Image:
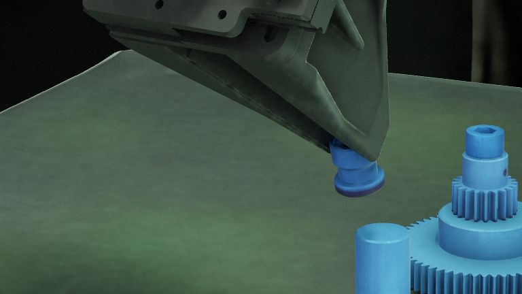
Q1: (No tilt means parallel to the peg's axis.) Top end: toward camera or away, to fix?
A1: away

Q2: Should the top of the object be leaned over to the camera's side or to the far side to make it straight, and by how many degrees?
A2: To the far side, 10 degrees.

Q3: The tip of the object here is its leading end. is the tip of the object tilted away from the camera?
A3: yes

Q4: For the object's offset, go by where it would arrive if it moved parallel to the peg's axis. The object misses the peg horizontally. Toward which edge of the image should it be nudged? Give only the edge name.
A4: right

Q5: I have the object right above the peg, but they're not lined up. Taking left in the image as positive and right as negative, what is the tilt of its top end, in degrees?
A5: 8°

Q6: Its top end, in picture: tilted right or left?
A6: left

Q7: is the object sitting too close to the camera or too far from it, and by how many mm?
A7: too close to the camera, 6.0 mm
